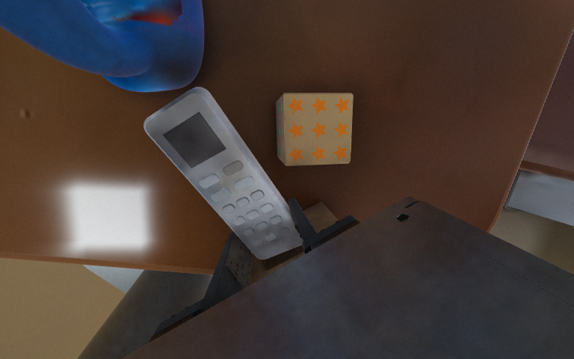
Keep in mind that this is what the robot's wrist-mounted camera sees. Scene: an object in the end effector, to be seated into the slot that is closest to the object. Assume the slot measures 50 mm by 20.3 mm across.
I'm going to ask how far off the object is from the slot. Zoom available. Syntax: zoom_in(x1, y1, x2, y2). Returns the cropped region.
zoom_in(150, 79, 430, 359)
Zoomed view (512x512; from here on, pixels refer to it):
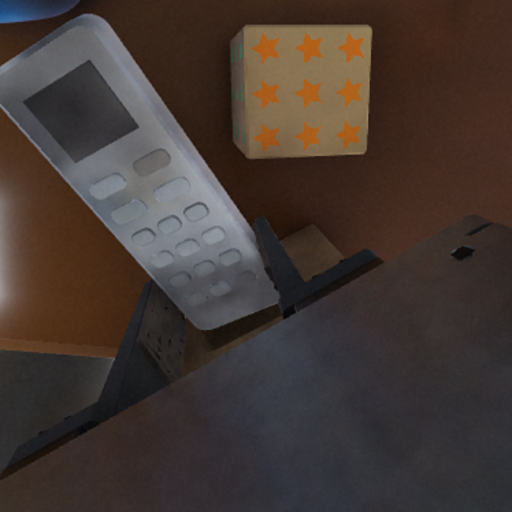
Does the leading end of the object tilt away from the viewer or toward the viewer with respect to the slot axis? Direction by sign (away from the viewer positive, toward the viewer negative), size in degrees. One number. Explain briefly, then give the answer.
If it were straight, the object would be seen about 61° from end-on
It's seen about 50° from end-on
Its rear end leans 61 - 50 = 11° toward the viewer, so its leading end points away from the viewer
Answer: 11
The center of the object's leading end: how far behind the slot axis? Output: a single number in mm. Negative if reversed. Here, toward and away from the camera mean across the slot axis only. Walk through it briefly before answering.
Leading end at (245, 306), slot at (249, 318)
Gap along the axis ≈ 3.5 mm
Pushed straight in, it lands at (248, 312)
Its miss has a component of 4.8 px away from the viewer
Scale that way ≈ 1.16 px/mm
Offset = 4.8 / 1.16 = 4.1 mm
Answer: 4.1
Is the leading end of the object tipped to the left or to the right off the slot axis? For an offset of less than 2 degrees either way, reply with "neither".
Right
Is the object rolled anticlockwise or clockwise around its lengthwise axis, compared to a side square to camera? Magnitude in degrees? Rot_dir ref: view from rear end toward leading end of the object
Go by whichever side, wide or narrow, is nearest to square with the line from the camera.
27 degrees clockwise
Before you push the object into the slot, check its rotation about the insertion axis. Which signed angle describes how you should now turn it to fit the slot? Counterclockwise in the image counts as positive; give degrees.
+15°
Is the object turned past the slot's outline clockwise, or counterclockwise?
clockwise
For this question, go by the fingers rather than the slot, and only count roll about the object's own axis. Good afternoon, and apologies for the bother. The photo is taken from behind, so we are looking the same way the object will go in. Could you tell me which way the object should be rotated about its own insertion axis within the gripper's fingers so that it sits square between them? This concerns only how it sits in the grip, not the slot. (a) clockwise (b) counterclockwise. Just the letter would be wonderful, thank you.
b
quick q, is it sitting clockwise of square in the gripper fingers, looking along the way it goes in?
yes
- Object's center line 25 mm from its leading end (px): (217, 270)
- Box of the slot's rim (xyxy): [199, 287, 301, 352]
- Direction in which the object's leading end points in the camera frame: [0.48, 0.75, 0.45]
